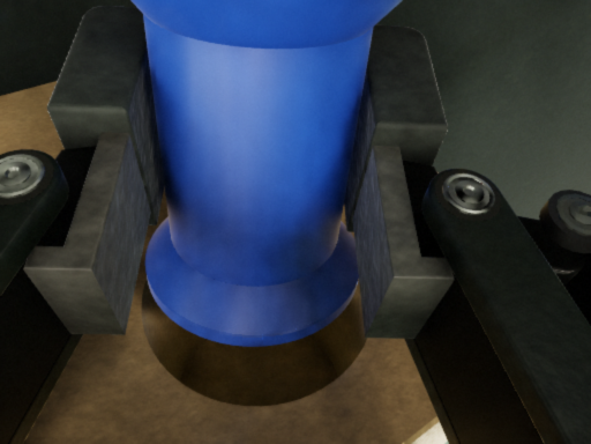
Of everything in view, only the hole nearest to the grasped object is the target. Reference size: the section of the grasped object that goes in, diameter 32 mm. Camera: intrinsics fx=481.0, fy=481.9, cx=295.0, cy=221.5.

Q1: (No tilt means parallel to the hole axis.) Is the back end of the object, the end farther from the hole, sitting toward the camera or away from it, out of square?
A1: Away from it

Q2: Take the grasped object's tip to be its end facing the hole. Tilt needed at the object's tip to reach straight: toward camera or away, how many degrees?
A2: Away, 9°

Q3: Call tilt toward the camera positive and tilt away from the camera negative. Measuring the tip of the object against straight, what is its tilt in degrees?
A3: +9°

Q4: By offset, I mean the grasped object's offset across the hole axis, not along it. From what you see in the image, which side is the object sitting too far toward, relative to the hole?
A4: The left

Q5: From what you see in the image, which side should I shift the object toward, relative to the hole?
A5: The right

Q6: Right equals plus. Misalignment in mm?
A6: -0.7 mm

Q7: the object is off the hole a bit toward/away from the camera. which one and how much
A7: away, 3.4 mm

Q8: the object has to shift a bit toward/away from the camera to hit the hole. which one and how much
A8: toward, 3.4 mm

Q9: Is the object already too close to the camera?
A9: No
